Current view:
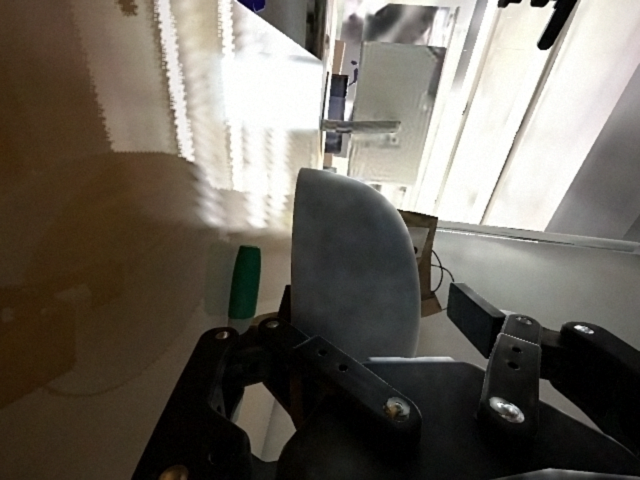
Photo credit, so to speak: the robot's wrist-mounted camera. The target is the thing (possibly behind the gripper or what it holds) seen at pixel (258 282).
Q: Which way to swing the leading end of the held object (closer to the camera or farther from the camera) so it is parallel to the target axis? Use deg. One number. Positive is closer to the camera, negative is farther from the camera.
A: -1
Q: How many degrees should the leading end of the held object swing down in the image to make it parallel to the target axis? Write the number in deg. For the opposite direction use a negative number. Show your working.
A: Leading end at (304, 289)
50 mm back along its center line: (371, 289)
If it were straight, that would be at (371, 298)
The difference has a component of 9.3 px up in the image
At about 1.37 px/mm, that's 9.3 / 1.37 = 6.8 mm
Its tail end leans asin(6.8 / 50) = 8° that way, so its leading end points down in the image
=> -8
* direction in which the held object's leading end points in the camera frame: [-1.00, 0.01, 0.01]
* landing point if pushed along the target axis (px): (257, 283)
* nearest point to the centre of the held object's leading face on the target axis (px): (304, 288)
